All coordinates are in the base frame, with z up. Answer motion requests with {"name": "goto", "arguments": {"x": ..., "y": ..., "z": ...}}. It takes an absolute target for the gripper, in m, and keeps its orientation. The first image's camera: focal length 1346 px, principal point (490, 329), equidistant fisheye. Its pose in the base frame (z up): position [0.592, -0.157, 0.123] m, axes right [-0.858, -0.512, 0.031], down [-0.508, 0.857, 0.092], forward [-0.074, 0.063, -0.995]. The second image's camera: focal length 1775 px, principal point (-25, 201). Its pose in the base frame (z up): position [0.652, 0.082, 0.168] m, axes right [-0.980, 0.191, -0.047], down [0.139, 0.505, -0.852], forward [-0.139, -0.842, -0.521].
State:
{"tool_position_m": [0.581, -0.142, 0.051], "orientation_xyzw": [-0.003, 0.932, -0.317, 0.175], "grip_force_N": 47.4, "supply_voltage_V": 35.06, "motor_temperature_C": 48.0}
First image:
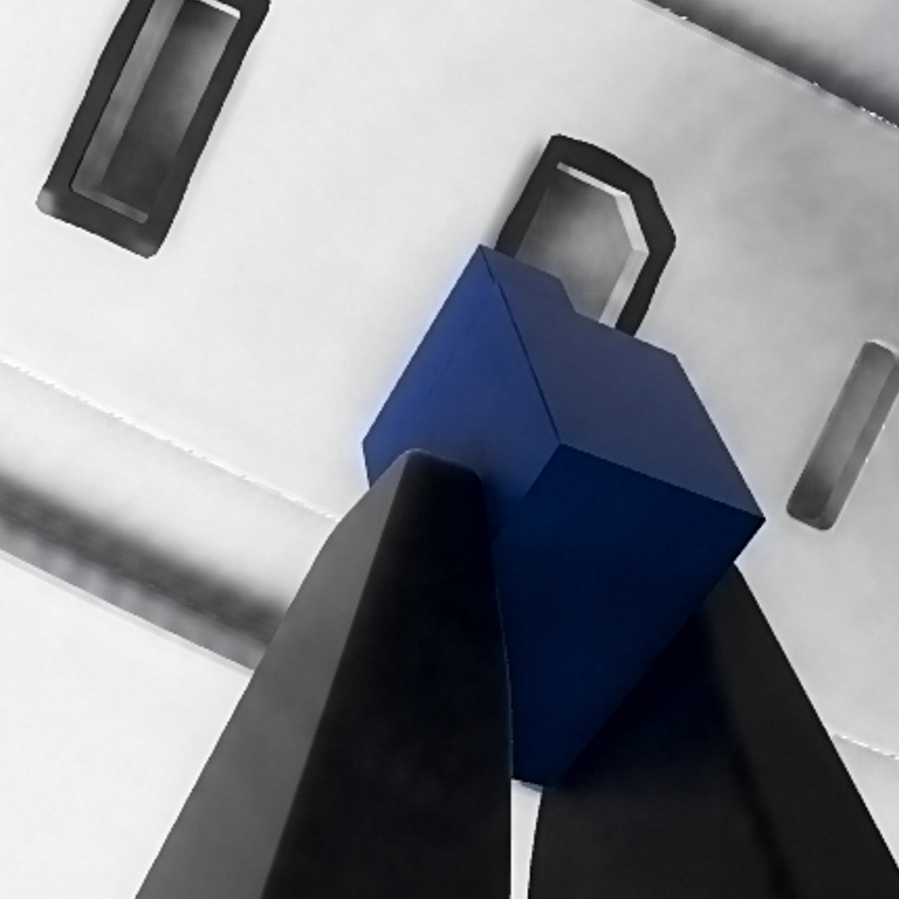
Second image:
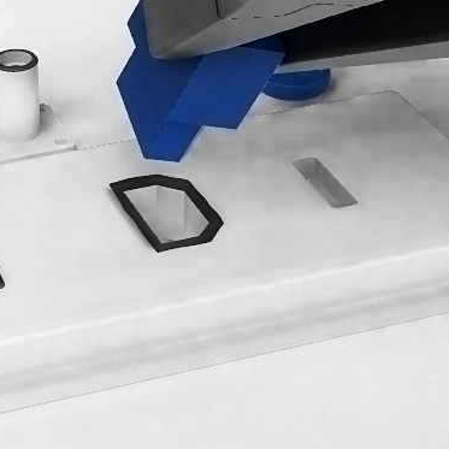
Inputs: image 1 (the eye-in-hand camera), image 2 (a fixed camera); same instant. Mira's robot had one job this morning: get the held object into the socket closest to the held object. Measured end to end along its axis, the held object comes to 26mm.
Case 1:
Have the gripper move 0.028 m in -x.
{"name": "goto", "arguments": {"x": 0.553, "y": -0.142, "z": 0.051}}
